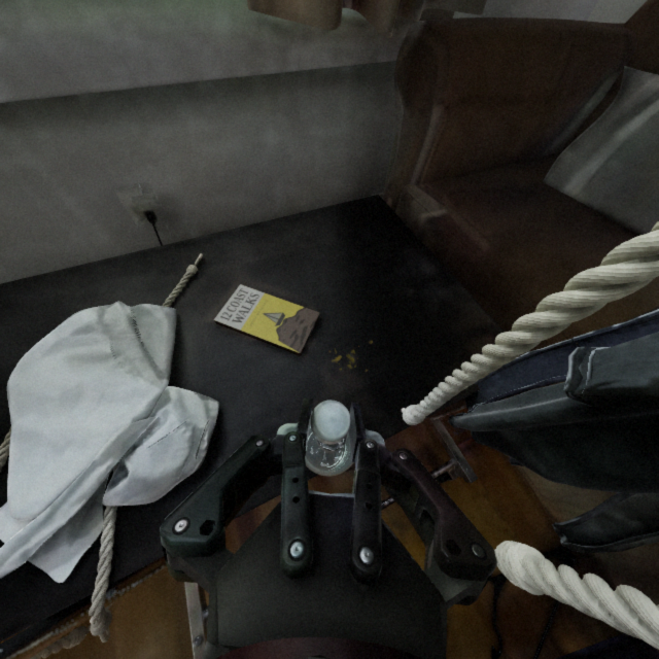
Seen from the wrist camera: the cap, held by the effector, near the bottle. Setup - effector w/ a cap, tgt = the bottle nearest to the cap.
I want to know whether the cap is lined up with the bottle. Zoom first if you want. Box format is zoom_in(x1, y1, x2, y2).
zoom_in(260, 360, 370, 470)
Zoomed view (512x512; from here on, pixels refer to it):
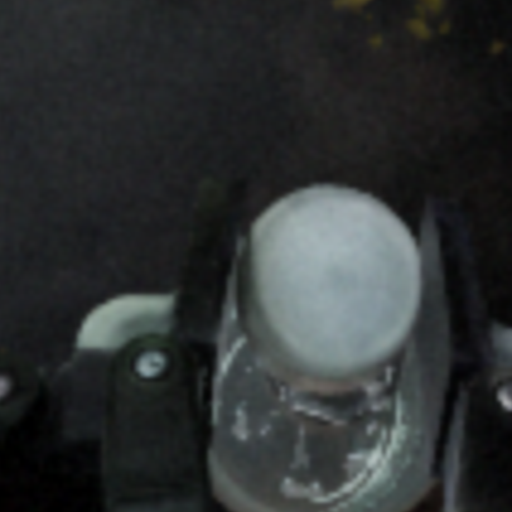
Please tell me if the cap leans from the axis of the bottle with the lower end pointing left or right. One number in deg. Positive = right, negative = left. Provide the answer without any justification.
-0.6
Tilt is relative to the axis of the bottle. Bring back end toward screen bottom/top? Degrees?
Toward screen bottom, 6.1°
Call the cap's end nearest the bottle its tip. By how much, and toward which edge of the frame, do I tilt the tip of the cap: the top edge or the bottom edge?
6.1° toward the top edge
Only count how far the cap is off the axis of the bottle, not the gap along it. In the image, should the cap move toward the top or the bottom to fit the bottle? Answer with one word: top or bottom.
bottom
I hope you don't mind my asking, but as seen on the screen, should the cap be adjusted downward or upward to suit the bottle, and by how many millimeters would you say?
Downward, 6.1 mm
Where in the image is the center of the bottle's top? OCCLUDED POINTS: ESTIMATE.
(336, 338)
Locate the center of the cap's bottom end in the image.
(326, 295)
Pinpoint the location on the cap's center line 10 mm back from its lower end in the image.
(330, 279)
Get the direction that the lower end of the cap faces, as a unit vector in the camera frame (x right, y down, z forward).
[-0.06, 0.58, 0.81]
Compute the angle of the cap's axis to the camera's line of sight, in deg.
14.2°
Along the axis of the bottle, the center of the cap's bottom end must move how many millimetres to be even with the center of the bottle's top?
Unclear from nearly end-on: about 0 to 7 mm. A look from the side would help.
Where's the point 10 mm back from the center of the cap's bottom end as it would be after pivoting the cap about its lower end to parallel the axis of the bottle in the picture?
(329, 286)
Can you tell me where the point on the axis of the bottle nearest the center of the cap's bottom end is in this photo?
(337, 336)
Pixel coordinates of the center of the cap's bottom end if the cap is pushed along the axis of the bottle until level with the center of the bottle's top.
(325, 298)
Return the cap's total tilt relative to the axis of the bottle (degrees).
6.1°
